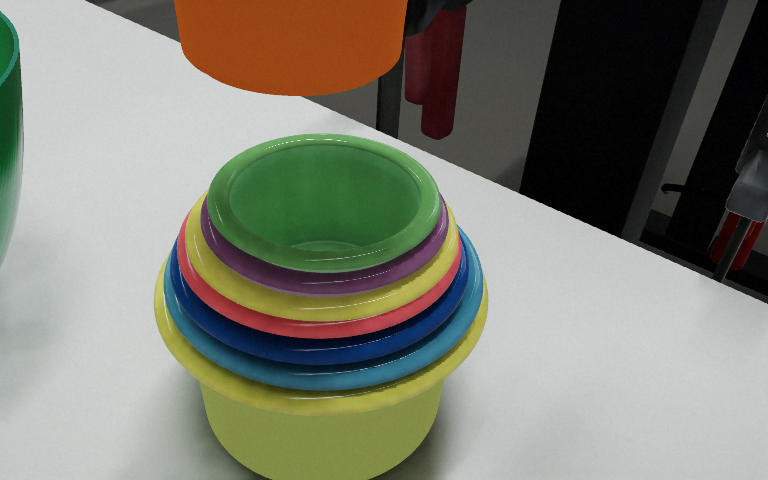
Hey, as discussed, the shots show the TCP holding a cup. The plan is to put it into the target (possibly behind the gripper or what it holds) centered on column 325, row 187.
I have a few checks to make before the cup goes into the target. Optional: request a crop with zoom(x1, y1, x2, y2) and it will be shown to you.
zoom(70, 0, 530, 460)
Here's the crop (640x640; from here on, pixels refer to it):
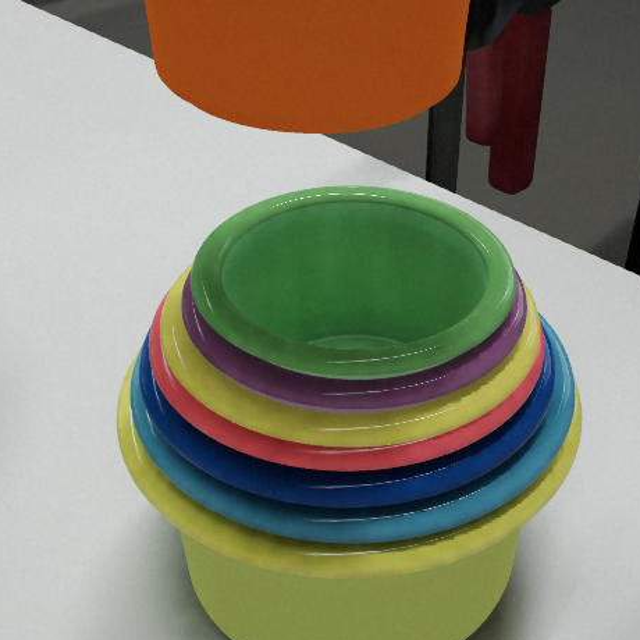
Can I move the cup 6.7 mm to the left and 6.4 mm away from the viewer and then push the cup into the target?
Not yet. That move goes the wrong way. Shift the cup 6.7 mm to the right and 6.4 mm away from the viewer. Then push it straight in.
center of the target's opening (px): (355,261)
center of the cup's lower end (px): (311,79)
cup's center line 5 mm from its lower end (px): (310,44)
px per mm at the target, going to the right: 5.9
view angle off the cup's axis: 69°
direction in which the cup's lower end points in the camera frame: [-0.07, 0.81, 0.59]
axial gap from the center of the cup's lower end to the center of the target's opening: 35.1 mm
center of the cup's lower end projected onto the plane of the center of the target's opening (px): (315,282)
